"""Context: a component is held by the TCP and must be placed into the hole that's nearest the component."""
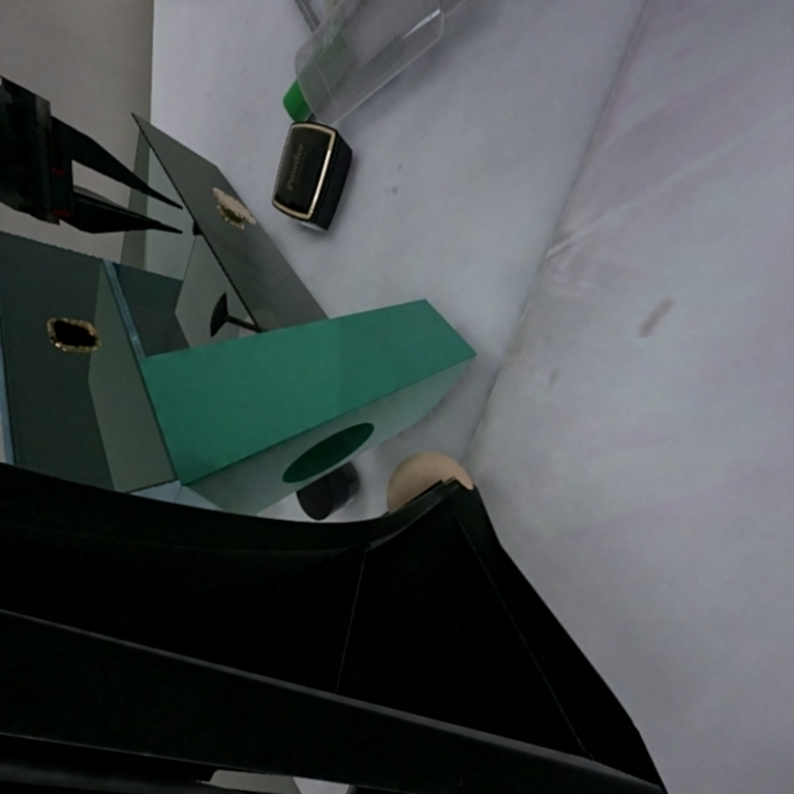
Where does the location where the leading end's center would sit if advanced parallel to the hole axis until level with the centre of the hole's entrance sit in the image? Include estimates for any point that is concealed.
(383, 426)

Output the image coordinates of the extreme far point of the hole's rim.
(342, 460)

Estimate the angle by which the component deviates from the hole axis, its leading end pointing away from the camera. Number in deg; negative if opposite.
-0.9

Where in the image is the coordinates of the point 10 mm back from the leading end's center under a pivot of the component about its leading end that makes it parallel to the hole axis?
(418, 476)

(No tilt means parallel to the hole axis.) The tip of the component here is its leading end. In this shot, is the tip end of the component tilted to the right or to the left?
It's tilted to the right.

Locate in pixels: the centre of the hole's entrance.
(332, 453)

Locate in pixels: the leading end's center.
(405, 458)

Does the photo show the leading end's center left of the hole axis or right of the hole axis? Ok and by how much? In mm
Right, 26.7 mm

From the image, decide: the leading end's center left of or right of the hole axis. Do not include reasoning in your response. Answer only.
Right

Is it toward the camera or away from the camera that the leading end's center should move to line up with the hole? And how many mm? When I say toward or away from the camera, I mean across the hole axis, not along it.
Toward, 9.7 mm

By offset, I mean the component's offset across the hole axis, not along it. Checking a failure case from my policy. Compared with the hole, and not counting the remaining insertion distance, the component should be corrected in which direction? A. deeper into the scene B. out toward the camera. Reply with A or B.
B

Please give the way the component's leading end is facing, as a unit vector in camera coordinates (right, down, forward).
[-0.54, -0.78, 0.30]

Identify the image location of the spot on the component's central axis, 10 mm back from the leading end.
(417, 477)

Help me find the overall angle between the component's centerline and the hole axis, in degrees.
2.1°
